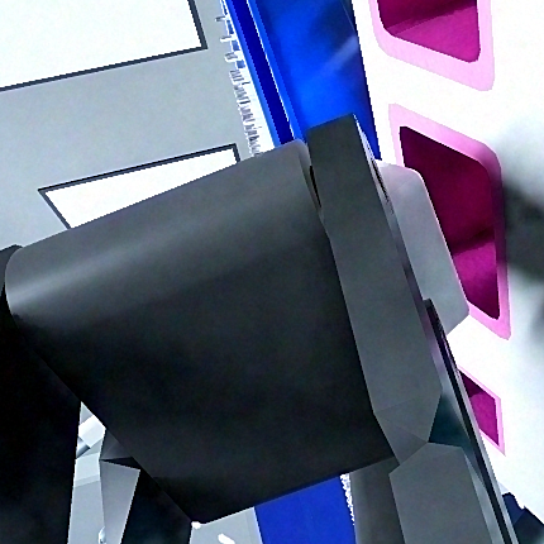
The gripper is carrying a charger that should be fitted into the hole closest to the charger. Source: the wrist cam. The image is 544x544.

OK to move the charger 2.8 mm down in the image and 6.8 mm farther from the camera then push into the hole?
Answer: No. Tilt the charger's back end 8° up in the image, pivoting on its leading end. Turn it 8° clockwise, as seen from its back end. Then make that move, and guide it straight in.
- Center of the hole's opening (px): [449, 225]
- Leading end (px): [409, 233]
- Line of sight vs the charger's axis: 65°
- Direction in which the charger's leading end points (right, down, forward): [0.71, -0.59, 0.39]
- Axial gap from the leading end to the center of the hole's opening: 12.9 mm
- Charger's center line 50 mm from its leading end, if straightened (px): [192, 358]
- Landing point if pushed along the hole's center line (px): [456, 206]
